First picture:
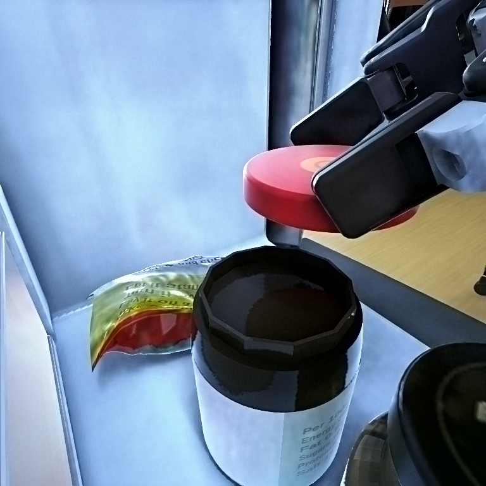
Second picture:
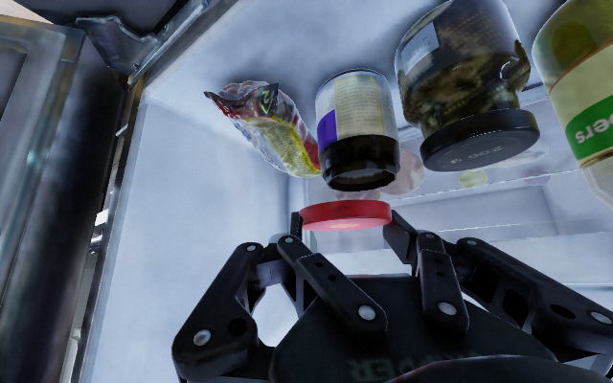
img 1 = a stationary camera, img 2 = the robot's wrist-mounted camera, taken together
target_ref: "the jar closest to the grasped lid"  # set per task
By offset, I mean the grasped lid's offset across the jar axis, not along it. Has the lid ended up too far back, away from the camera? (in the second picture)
No

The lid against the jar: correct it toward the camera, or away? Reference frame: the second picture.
away

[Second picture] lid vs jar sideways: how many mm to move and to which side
15.8 mm, right

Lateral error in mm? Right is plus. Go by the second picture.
-15.8 mm

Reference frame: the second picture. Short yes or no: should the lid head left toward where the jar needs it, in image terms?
No
